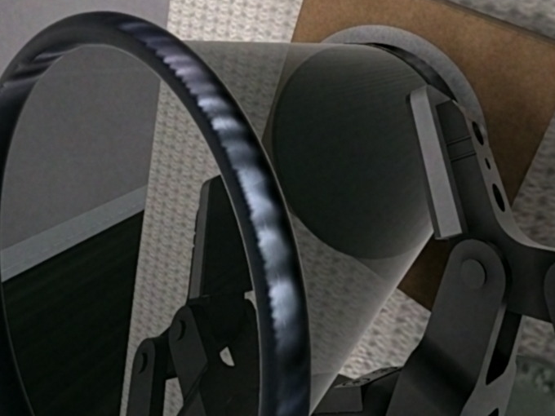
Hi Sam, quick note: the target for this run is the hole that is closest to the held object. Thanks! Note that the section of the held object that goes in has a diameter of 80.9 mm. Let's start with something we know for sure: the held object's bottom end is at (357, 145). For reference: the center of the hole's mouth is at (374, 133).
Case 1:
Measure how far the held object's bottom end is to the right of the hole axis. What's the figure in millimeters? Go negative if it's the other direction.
3.0
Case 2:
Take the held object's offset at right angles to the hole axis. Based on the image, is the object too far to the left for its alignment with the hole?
No
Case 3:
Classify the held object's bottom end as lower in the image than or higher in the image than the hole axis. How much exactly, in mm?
Higher, 3.1 mm
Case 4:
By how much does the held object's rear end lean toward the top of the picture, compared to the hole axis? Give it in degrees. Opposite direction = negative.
5
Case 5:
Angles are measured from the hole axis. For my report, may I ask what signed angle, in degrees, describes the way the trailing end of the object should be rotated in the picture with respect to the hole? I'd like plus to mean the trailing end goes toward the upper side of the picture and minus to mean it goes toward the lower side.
-5°
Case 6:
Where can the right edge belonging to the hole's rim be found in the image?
(468, 148)
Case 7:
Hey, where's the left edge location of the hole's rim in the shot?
(298, 121)
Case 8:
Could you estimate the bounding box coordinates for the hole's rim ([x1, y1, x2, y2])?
[298, 42, 467, 225]
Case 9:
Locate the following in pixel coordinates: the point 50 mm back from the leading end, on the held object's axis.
(270, 187)
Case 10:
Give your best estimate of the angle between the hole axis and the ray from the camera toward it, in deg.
30 degrees
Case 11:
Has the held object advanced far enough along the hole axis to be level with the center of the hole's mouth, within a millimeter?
No
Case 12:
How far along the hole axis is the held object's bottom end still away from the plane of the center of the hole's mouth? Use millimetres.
24.0 mm
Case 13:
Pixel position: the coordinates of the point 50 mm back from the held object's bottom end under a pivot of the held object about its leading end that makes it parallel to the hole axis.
(277, 206)
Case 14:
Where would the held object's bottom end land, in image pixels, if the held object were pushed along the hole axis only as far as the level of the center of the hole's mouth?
(380, 127)
